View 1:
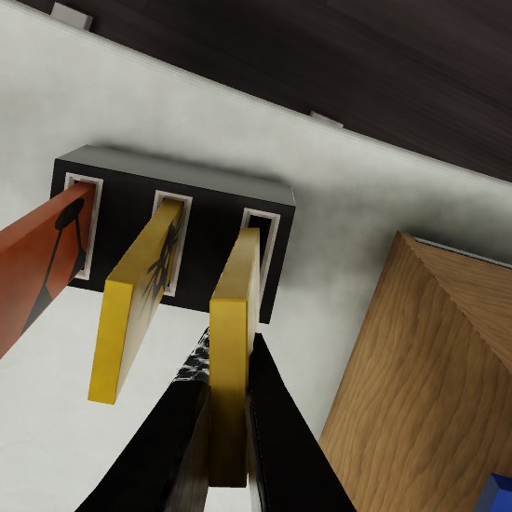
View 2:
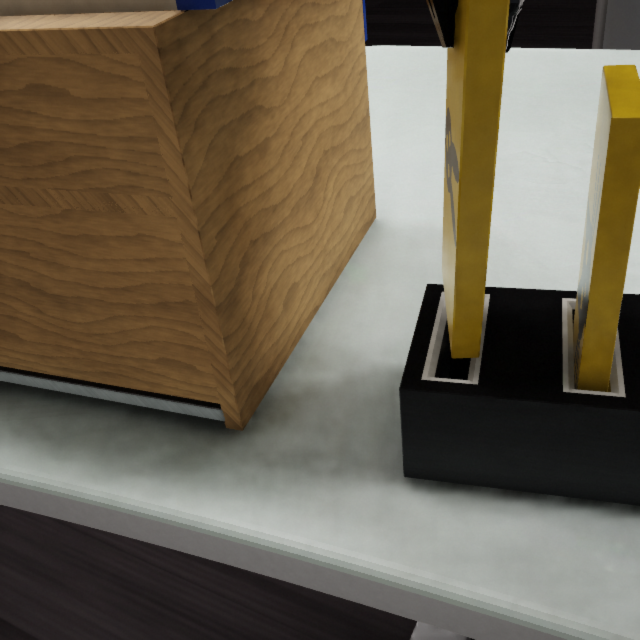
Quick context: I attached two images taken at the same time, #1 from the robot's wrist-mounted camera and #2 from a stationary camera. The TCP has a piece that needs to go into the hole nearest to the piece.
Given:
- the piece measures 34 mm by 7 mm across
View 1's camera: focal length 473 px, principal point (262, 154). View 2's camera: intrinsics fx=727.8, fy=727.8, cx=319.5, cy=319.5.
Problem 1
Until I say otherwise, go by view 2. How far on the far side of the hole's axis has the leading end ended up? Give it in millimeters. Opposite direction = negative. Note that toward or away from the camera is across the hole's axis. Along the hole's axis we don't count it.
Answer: +2
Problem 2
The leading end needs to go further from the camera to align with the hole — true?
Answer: No
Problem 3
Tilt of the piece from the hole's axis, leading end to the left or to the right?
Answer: Left
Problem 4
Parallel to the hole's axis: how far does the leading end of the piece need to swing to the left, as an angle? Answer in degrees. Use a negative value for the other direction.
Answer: -2
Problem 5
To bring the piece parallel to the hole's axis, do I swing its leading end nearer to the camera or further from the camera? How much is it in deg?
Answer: Nearer, 11°
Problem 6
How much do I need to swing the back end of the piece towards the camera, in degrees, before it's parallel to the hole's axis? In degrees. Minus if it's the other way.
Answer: -11
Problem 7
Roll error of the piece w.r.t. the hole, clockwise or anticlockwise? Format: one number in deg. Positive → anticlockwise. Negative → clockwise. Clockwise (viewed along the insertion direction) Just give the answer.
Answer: +11
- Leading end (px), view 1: (250, 273)
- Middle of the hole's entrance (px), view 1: (251, 261)
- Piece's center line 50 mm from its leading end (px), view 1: (242, 317)
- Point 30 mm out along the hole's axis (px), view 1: (249, 299)
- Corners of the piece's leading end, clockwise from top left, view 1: (241, 227), (259, 227), (259, 318), (240, 318)
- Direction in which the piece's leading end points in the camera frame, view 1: [0.02, 0.01, 1.00]
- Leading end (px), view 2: (459, 311)
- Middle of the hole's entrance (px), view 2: (458, 333)
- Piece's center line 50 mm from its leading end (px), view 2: (467, 152)
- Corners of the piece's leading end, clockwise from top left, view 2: (441, 269), (466, 268), (479, 358), (451, 359)
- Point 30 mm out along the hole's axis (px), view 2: (458, 236)
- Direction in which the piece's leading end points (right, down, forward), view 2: [0.10, 0.69, 0.72]
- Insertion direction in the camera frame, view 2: [0.10, 0.82, 0.56]
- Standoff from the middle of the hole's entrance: 6 mm
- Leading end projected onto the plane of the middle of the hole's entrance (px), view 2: (459, 329)
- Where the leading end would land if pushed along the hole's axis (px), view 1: (250, 266)
